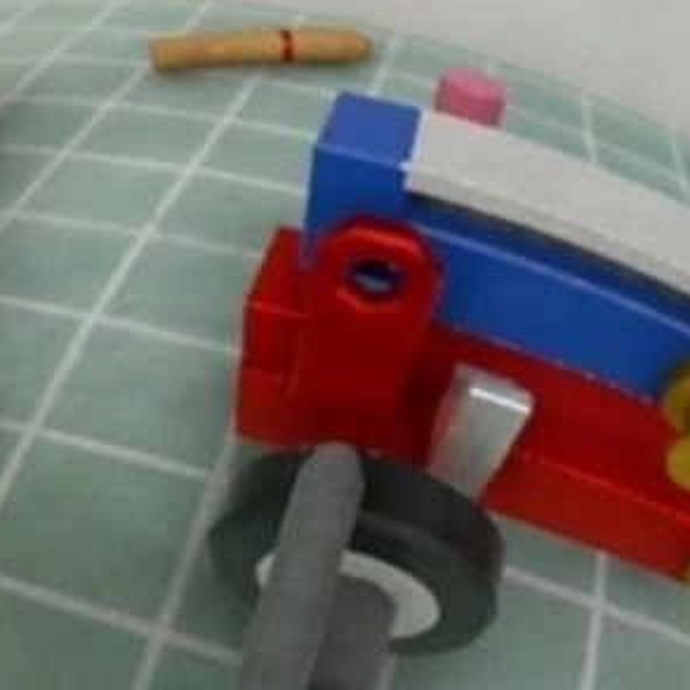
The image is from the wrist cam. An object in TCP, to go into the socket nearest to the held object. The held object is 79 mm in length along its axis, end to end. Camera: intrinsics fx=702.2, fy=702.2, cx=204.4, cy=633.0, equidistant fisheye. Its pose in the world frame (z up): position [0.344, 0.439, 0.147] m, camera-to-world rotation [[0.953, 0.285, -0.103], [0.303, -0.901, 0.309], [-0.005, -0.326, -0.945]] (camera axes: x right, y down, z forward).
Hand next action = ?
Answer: Tilt the object's back end 9° toward the viewer, pivoting on its leading end. Move the object 0.0015 m to the left and 0.0026 m toward the viewer. Then push it straight in.

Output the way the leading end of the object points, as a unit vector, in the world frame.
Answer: [0.01, 0.99, 0.16]

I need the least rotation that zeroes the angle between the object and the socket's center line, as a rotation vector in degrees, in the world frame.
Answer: [-9, 0, 1]

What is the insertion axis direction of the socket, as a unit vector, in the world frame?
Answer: [0.00, 1.00, 0.00]

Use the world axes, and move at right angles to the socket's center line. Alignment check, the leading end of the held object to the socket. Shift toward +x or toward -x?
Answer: -x

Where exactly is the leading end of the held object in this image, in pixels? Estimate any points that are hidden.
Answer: (339, 451)

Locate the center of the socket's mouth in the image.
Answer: (371, 286)

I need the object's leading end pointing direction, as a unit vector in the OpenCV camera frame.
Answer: [0.31, -0.94, 0.16]

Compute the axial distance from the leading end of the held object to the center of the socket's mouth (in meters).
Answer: 0.0292 m

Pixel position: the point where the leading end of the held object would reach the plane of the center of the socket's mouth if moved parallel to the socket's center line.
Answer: (378, 301)

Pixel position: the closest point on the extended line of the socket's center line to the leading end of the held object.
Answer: (331, 436)
